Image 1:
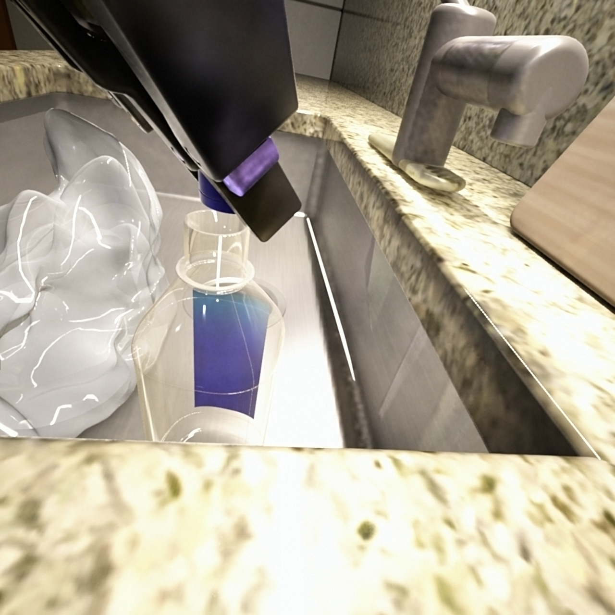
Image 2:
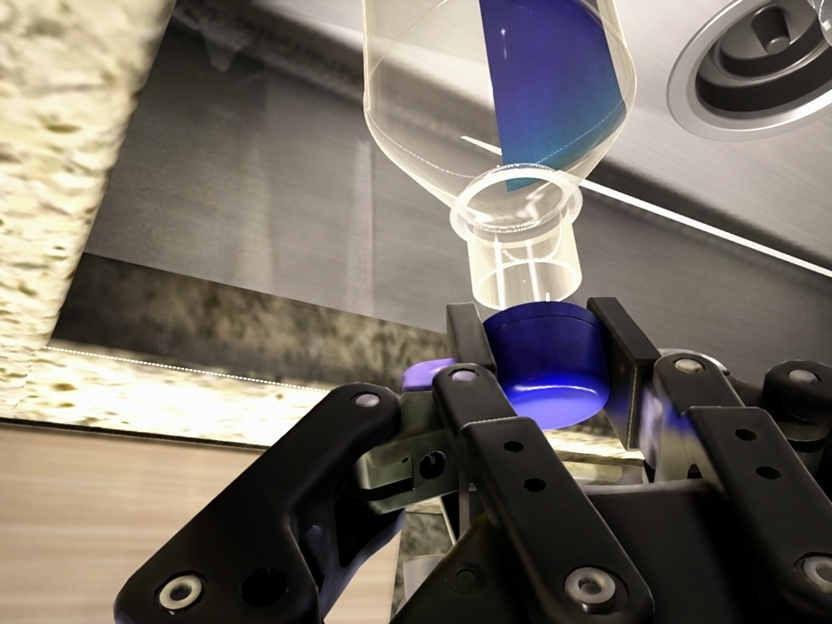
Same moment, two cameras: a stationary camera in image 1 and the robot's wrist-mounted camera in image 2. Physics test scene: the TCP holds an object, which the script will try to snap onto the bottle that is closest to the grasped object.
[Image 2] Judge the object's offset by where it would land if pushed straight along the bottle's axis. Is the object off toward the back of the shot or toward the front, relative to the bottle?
Toward the back

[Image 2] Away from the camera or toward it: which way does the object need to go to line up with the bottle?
toward

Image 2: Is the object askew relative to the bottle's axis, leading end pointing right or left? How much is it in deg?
Left, 1°

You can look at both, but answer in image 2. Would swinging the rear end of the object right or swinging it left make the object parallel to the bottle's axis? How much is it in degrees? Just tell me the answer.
Left, 1°

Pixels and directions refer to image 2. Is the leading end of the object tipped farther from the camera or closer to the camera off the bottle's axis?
Farther

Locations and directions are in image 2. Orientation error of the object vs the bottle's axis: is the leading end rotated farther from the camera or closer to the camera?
Farther

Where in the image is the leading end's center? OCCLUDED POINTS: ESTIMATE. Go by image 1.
[239, 198]

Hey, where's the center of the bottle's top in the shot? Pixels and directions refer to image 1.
[217, 222]

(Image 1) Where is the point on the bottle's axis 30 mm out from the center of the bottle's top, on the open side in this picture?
[220, 139]

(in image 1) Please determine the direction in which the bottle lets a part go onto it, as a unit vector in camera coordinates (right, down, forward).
[-0.17, 0.80, 0.57]

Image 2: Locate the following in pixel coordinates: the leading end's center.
[534, 334]

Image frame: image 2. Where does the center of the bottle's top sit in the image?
[526, 285]

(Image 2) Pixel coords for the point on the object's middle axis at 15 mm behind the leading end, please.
[544, 390]

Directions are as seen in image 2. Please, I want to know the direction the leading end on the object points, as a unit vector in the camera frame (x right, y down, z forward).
[-0.05, -0.84, 0.54]

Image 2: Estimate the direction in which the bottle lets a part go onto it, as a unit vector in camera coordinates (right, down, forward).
[-0.06, -0.89, 0.45]

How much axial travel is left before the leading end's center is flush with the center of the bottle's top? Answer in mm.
7.9 mm

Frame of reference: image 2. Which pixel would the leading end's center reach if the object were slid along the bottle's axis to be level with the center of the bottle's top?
[530, 305]

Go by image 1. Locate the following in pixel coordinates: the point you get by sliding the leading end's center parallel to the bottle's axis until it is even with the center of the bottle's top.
[237, 217]

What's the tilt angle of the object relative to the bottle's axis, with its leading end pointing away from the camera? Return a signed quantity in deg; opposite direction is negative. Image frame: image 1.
+3

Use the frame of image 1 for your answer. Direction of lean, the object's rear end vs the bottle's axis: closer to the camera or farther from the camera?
Closer
